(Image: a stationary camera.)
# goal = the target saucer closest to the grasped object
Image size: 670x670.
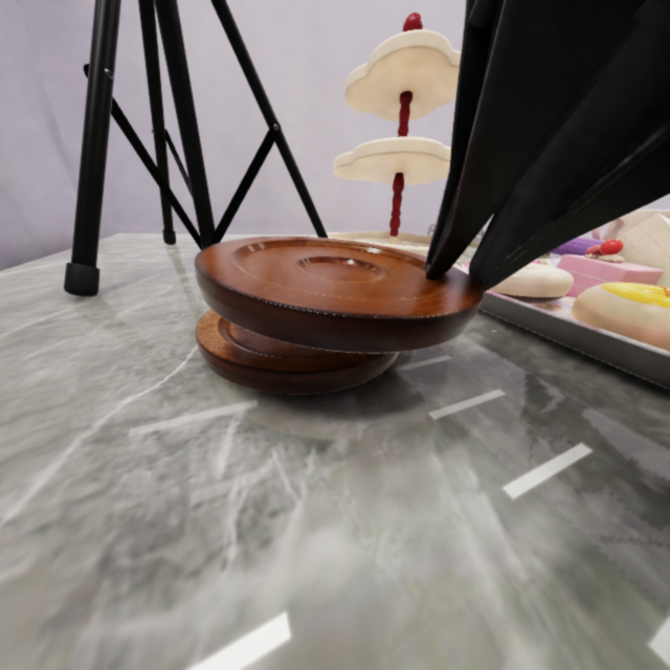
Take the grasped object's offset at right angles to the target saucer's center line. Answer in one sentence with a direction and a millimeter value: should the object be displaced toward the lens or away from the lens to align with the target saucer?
It should be displaced 21 mm away from the lens.
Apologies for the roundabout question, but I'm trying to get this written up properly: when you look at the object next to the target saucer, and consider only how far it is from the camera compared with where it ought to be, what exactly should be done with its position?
Move it farther from the camera
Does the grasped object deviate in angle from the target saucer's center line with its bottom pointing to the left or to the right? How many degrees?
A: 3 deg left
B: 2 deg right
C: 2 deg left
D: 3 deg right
A
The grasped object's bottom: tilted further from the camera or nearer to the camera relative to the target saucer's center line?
Further
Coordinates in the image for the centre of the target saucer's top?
[304, 315]
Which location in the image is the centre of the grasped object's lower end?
[338, 284]
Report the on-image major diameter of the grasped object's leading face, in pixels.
272 px
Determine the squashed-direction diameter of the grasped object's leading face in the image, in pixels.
95 px
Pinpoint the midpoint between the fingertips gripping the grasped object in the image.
[450, 262]
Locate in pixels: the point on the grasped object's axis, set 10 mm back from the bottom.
[341, 262]
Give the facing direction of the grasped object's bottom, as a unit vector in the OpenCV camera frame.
[-0.10, 0.86, 0.50]
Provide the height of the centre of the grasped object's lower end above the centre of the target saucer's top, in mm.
24 mm
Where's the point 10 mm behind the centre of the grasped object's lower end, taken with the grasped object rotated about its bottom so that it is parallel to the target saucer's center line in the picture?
[340, 261]
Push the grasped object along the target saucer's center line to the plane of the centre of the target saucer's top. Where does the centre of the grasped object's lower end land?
[336, 332]
